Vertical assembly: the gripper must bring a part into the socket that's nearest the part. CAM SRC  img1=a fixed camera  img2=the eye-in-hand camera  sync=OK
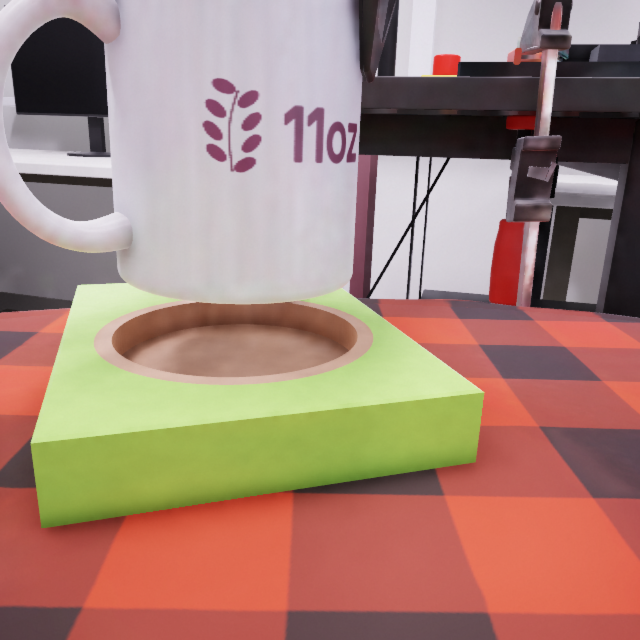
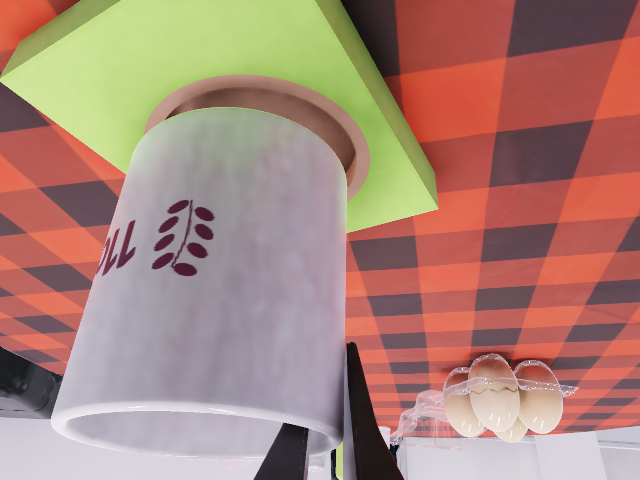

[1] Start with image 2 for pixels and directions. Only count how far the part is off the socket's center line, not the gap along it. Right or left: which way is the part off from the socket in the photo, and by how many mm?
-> Left, 5.5 mm

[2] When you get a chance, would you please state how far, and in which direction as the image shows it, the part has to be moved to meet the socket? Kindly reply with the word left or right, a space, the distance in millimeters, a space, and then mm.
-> right 5.5 mm

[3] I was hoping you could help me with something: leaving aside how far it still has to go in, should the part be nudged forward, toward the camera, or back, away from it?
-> back

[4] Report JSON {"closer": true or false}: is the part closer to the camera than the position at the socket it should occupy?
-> {"closer": true}
